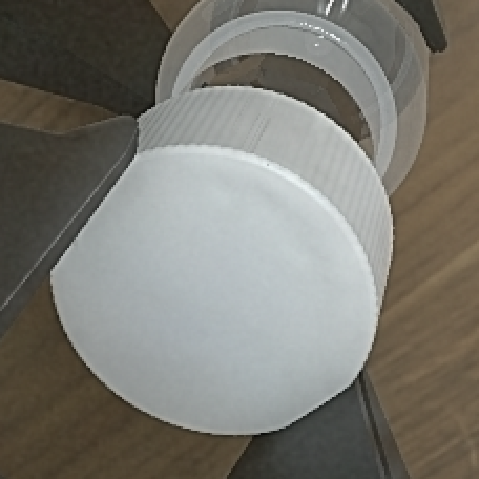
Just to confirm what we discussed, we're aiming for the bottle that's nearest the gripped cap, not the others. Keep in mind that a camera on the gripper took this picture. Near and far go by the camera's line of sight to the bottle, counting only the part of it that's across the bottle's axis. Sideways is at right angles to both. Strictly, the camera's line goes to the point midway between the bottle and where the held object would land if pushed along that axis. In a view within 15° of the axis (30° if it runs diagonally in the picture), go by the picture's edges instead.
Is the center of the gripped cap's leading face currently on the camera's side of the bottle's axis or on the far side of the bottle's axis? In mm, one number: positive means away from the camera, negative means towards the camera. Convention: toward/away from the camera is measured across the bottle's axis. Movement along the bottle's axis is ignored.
-1.9
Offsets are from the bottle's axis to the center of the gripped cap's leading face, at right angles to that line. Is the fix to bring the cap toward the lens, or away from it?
Away from the lens, 1.9 mm.
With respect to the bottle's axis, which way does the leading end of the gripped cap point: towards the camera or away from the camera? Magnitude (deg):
5.2° towards
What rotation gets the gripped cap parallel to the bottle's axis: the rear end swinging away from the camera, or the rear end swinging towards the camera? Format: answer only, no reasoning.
towards
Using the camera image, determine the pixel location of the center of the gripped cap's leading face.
(242, 228)
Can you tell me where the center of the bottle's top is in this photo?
(268, 155)
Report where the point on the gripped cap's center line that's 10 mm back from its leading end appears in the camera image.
(224, 267)
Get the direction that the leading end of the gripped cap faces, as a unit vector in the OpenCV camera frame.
[0.21, -0.50, 0.84]
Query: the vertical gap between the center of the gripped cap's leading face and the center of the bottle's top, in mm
32.1
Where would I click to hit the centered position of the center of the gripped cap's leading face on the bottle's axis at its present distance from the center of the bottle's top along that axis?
(232, 239)
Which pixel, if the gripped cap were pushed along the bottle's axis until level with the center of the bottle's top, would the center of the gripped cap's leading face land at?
(277, 145)
